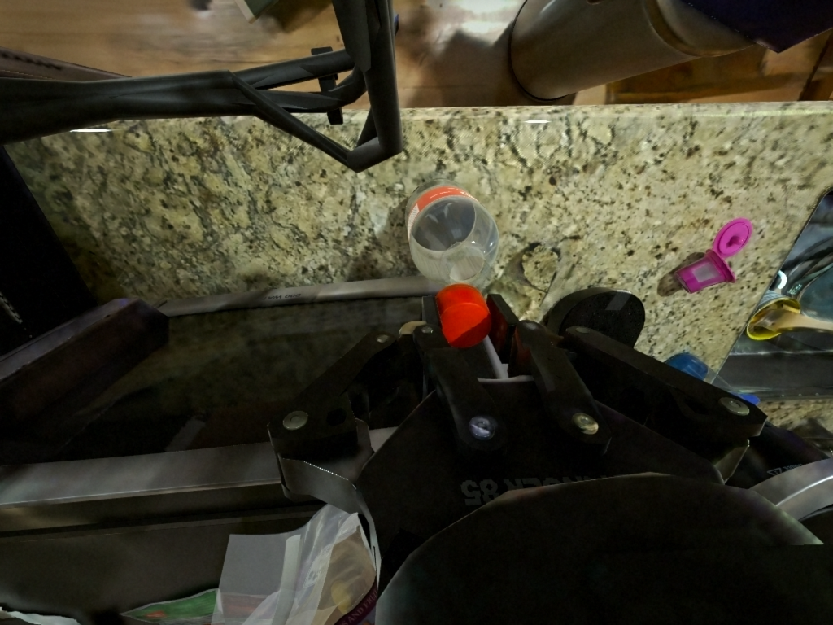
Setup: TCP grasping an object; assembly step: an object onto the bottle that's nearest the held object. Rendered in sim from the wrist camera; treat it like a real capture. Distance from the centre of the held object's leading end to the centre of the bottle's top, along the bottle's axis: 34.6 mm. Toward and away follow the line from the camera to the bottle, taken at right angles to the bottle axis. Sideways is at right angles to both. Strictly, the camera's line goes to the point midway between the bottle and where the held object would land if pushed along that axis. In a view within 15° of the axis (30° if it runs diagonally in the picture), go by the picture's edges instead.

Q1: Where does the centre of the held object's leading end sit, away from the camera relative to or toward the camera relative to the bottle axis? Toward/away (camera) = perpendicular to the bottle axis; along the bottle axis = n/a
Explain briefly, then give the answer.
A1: Leading end at [458, 307], bottle at [465, 266]
Gap along the axis ≈ 34.6 mm
Pushed straight on, it lands at [449, 282]
Its miss has a component of 8.5 px away from the camera
Scale that way ≈ 1.39 px/mm
Offset = 8.5 / 1.39 = 6.1 mm
Answer: away
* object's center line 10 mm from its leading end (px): [461, 316]
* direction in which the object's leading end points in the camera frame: [-0.04, -0.52, 0.86]
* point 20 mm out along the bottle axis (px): [472, 278]
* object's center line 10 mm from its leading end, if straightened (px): [461, 316]
